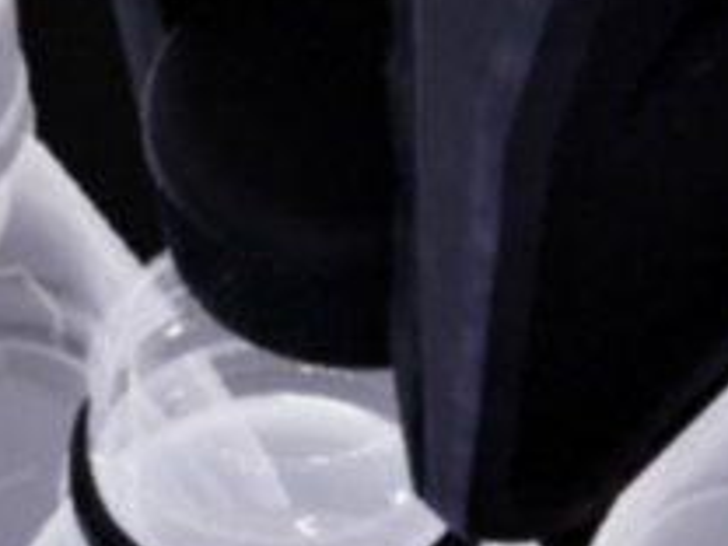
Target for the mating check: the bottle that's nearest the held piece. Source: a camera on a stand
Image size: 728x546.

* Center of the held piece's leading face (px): [388, 196]
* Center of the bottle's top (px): [287, 335]
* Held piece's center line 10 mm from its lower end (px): [372, 87]
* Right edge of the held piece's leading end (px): [615, 182]
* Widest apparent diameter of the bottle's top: 363 px
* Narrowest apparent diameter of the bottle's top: 258 px
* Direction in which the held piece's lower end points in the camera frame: [0.12, 0.73, 0.67]
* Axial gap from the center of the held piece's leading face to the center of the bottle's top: 9.5 mm
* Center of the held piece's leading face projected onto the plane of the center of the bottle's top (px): [383, 299]
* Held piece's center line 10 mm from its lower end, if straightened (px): [394, 78]
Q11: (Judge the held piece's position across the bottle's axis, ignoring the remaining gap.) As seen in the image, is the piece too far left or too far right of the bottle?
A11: Too far right
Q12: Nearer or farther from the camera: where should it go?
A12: nearer
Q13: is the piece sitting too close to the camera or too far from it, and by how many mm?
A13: too far from the camera, 3.8 mm
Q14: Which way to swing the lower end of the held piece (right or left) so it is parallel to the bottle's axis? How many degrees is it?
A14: Left, 8°
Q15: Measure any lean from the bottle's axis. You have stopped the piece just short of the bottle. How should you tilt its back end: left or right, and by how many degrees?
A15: Right, 8°
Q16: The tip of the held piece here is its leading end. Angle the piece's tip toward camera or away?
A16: toward
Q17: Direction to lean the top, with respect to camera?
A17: Away from the camera.
